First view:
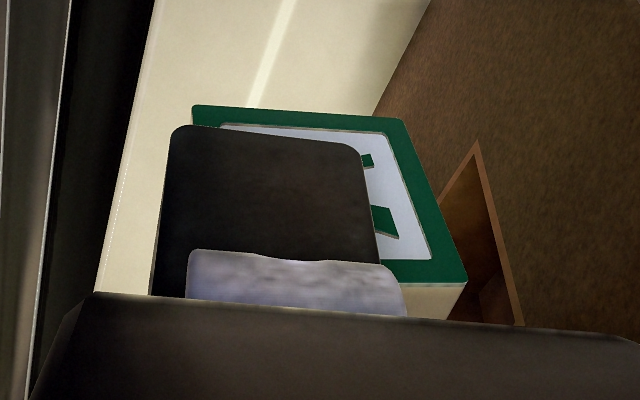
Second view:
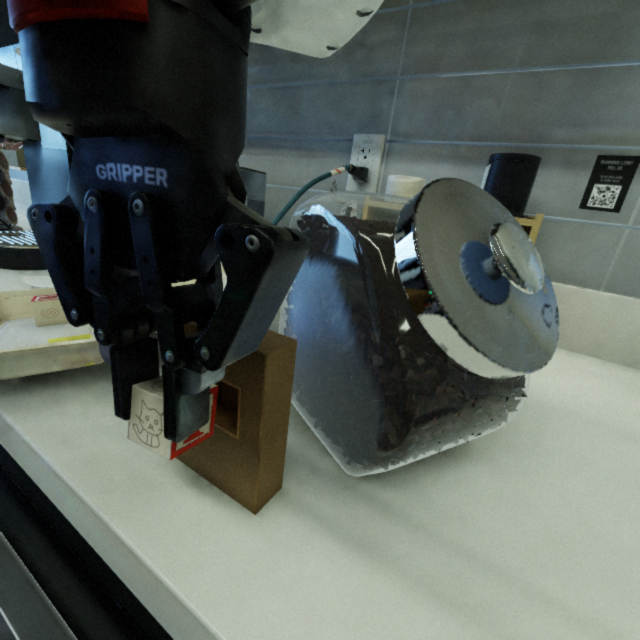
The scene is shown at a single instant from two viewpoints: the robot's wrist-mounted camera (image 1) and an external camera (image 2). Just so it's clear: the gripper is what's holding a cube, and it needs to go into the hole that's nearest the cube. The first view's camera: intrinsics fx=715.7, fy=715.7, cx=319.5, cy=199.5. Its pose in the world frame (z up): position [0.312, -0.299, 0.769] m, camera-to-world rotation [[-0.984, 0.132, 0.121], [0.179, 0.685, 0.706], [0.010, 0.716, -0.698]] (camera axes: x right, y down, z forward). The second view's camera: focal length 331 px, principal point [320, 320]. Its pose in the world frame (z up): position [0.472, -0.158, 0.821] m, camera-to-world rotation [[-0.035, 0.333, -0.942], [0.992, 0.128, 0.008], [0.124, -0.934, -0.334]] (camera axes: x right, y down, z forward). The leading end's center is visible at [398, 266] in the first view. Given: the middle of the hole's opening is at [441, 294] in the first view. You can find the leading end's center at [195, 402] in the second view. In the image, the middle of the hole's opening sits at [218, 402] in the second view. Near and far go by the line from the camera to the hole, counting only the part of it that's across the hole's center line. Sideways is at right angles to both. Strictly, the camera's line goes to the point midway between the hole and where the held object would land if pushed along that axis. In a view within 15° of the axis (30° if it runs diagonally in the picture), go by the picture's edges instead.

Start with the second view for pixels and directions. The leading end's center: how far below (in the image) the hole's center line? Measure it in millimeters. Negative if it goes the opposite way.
-6.4

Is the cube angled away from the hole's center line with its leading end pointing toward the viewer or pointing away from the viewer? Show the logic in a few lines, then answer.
Leading end at [195, 402]
20 mm back along its center line: [166, 414]
If it were straight, that would be at [162, 418]
The difference has a component of 3.8 px toward the viewer
At about 1.0 px/mm, that's 3.8 / 1.0 = 3.8 mm
Its rear end leans asin(3.8 / 20) = 11° that way, so its leading end points away from the viewer
So: Away

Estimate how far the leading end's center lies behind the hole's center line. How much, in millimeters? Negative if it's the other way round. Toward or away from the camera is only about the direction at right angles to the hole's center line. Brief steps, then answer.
The second view: leading end at [195, 402], hole at [218, 402]
The first view: leading end at [398, 266], hole at [441, 294]
Let g be the gap along the axis, d the offset away from the second view's camera, and s the offset downward in the second view
s ≈ -6.4 mm
In the second view it looks 10.4 mm out along the axis: 0.83 g + 0.56 d + 0.01 s = 10.4
In the first view it looks -2.5 mm across the axis (down is positive): -0.99 d - 0.13 s = -2.5
Solving: g = 10.3 mm, d = 3.4 mm
So: 3.4

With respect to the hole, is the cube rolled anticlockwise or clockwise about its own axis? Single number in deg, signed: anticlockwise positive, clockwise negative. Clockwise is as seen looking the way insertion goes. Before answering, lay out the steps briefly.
Across its leading end, its midline runs from [193, 426] to [197, 377]
Matched to the hole, that would run from [192, 425] to [198, 377]
So it's rolled about 2° anticlockwise
So: 2

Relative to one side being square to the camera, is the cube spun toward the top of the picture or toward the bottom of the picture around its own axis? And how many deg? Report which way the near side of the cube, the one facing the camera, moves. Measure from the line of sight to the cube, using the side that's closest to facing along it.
Down, 36°

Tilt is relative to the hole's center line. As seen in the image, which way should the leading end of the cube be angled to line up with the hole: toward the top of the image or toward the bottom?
top

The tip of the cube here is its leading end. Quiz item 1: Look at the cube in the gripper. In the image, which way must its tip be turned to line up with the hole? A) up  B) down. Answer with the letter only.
A
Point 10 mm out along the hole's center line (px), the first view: [381, 281]
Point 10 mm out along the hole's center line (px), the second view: [204, 410]
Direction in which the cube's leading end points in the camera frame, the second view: [0.40, -0.10, 0.91]
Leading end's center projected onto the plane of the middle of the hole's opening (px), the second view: [210, 394]
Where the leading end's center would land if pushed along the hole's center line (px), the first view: [464, 281]
